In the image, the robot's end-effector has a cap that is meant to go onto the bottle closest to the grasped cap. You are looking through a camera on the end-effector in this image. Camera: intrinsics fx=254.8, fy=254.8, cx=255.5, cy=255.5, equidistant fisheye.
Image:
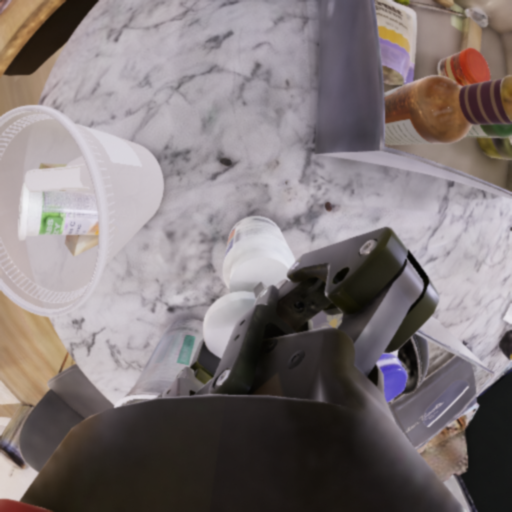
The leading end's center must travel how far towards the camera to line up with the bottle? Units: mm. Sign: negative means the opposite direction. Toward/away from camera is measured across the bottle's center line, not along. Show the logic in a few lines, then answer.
Leading end at (241, 325), bottle at (262, 287)
Gap along the axis ≈ 10.3 mm
Pushed straight on, it lands at (241, 316)
Its miss has a component of 27.1 px further from the camera
Scale that way ≈ 1.34 px/mm
Offset = 27.1 / 1.34 = 20.2 mm
So: 20.2
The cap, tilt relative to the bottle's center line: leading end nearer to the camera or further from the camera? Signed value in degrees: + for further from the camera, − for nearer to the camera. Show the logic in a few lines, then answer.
If it were straight, the cap would be seen about 36° from end-on
It's seen about 31° from end-on
Its tail end leans 36 - 31 = 5° nearer to the camera, so its leading end points further from the camera
So: 5
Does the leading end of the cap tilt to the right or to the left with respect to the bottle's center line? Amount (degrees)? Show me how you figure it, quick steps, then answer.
Leading end at (241, 325)
10 mm back along its center line: (243, 333)
If it were straight, that would be at (241, 335)
The difference has a component of 2.5 px to the right
At about 1.7 px/mm, that's 2.5 / 1.7 = 1.5 mm
Its tail end leans asin(1.5 / 10) = 9° that way, so its leading end points to the left
So: 9° left
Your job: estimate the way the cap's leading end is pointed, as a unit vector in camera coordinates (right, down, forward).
[-0.19, -0.24, 0.95]
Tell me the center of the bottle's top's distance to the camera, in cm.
15.8 cm
